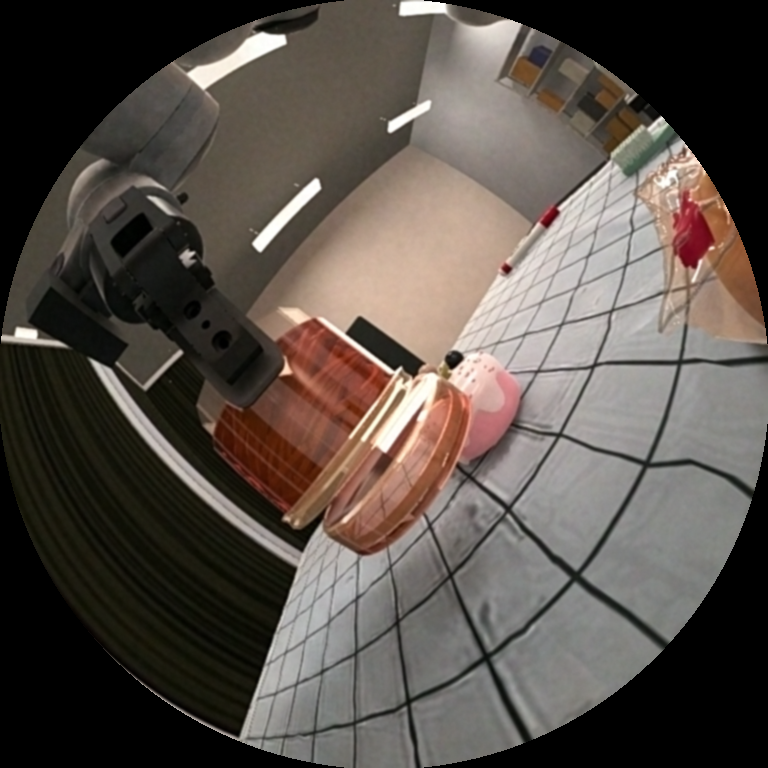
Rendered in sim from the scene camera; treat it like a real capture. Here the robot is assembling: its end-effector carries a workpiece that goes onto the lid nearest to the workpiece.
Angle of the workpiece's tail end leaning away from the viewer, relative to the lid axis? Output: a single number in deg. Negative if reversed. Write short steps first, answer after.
If it were straight, the workpiece would be seen about 84° from end-on
It's seen about 85° from end-on
Its tail end leans 85 - 84 = 1° away from the viewer, so its leading end points toward the viewer
Answer: 1
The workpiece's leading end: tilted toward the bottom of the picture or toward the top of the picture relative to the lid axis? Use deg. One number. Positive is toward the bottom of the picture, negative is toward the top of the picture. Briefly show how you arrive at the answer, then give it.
Leading end at [353, 452]
30 mm back along its center line: [299, 410]
If it were straight, that would be at [297, 412]
The difference has a component of 3.1 px toward the top of the picture
At about 2.26 px/mm, that's 3.1 / 2.26 = 1.4 mm
Its tail end leans asin(1.4 / 30) = 3° that way, so its leading end points toward the bottom of the picture
Answer: 3
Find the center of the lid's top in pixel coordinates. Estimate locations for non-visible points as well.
[374, 449]
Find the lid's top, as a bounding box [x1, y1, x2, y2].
[321, 371, 435, 532]
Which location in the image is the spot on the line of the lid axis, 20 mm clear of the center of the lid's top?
[332, 419]
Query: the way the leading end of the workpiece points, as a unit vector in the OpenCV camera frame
[0.78, 0.62, 0.03]
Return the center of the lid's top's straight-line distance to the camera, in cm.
10.4 cm
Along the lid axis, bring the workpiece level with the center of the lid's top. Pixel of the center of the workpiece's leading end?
[361, 458]
